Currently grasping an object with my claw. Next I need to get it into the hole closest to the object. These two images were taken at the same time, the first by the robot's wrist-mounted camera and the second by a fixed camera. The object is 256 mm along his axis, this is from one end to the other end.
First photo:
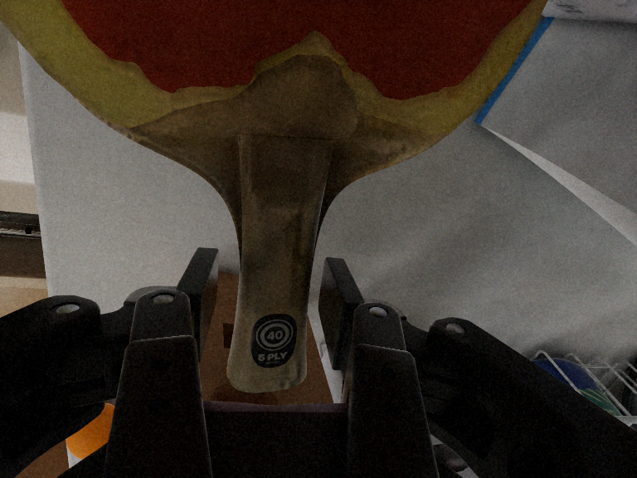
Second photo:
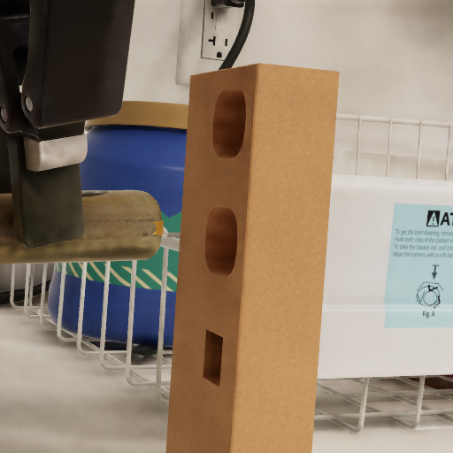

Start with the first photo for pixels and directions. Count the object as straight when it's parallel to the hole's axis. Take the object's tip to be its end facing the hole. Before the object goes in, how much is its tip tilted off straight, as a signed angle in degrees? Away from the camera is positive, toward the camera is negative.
+5°

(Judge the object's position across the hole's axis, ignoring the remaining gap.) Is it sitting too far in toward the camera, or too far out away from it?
Too far in toward the camera

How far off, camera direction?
5.5 mm too close to the camera.

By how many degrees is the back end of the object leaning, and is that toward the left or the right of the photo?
15°, toward the left.
